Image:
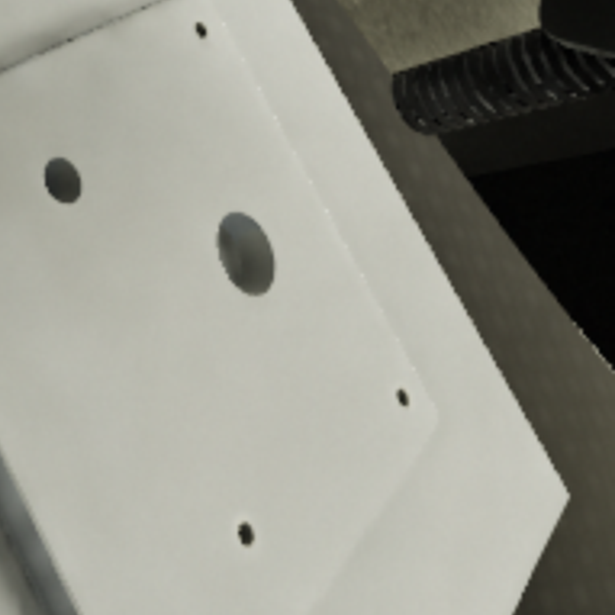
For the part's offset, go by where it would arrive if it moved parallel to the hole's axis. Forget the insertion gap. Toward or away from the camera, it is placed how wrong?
Too far away from the camera

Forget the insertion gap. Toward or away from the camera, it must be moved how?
Toward the camera

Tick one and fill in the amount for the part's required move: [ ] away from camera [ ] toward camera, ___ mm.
Toward camera, 2.2 mm

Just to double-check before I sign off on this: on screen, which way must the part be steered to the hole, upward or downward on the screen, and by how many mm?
Upward, 3.7 mm
